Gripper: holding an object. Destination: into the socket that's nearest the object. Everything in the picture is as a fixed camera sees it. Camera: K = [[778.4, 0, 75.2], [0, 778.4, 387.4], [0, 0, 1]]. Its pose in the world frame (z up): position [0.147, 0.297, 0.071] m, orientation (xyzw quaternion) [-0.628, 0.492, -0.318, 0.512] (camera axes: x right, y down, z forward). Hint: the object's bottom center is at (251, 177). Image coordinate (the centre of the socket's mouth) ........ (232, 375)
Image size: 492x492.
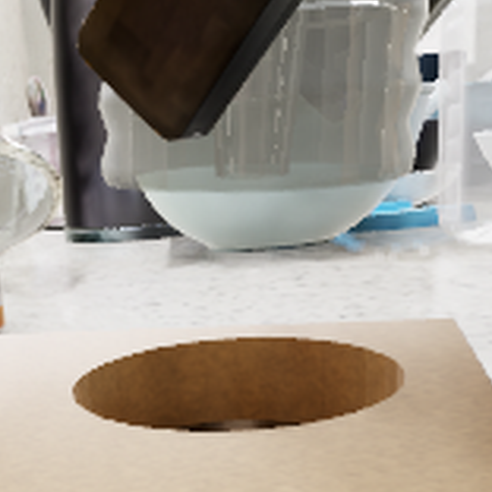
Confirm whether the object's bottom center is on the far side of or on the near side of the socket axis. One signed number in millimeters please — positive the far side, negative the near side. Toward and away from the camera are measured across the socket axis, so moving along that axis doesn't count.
16.1
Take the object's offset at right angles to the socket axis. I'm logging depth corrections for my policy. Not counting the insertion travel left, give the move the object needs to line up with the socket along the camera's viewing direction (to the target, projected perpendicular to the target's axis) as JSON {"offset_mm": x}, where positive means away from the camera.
{"offset_mm": -16.1}
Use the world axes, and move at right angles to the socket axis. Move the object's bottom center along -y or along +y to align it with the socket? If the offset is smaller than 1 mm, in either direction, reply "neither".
+y
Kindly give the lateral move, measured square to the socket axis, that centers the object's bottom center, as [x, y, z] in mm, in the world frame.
[-16.5, 2.4, 0.0]
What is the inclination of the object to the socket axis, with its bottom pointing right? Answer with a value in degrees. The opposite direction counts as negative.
-3.8
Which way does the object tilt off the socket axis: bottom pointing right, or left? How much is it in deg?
left, 3.8°
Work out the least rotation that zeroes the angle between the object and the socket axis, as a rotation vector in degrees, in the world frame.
[-4, 3, 0]
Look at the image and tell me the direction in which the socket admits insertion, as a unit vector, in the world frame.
[0.00, 0.00, -1.00]
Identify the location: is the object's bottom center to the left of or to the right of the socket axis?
right
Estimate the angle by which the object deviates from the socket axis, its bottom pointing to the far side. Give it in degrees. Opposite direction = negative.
3.0
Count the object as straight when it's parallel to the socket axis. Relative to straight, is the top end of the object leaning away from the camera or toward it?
It leans 3.0 degrees toward the camera.
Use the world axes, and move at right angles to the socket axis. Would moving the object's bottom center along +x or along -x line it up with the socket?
-x
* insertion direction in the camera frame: [0.11, 0.96, 0.27]
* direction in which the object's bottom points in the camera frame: [0.05, 0.94, 0.33]
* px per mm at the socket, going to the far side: 1.7
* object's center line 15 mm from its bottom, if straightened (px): (246, 80)
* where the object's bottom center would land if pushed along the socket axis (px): (258, 349)
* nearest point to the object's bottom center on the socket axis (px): (222, 184)
